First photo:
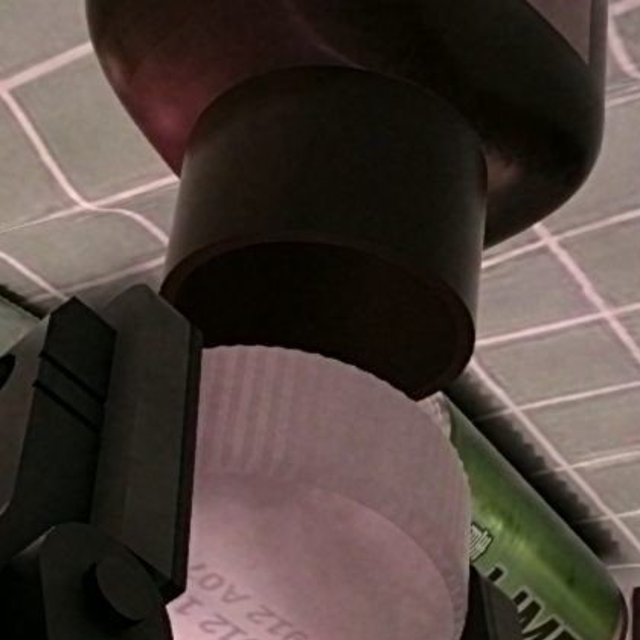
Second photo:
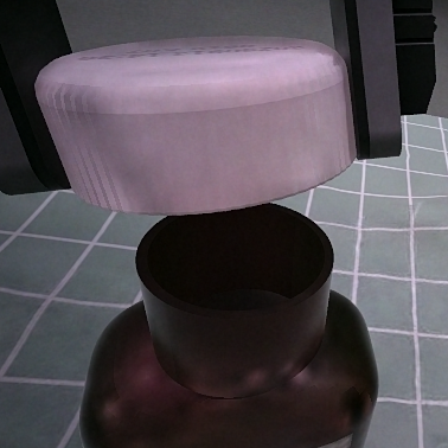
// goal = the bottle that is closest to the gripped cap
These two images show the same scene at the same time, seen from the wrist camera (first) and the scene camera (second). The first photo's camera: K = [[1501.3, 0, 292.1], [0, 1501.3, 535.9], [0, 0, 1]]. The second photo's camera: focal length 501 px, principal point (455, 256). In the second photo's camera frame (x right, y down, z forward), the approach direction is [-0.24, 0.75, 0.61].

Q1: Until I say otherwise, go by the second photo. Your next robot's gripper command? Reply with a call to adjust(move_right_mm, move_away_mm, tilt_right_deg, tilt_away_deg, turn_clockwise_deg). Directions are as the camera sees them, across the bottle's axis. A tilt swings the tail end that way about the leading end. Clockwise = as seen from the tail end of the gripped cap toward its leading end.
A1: adjust(1.9, 1.8, 10, -13, 0)

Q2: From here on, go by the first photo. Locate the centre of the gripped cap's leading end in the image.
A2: (265, 500)

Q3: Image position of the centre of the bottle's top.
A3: (315, 331)

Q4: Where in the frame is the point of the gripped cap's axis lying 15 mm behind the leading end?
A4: (249, 613)

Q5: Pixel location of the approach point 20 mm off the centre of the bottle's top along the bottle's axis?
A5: (292, 494)

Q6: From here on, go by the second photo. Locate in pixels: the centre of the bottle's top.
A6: (241, 251)

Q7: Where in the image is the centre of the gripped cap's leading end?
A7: (227, 160)

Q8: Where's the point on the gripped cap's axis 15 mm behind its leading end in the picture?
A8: (203, 62)

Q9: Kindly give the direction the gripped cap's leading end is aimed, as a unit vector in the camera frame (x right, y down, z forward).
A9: [0.00, 0.86, 0.50]

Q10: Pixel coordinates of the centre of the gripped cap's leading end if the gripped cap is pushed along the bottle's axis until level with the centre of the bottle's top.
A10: (231, 258)

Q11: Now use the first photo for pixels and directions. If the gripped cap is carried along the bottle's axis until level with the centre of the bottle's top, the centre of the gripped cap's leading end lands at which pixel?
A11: (291, 329)

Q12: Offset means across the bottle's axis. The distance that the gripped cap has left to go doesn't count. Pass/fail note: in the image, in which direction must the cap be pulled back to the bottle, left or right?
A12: Right

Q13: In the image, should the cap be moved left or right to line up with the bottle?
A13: Right
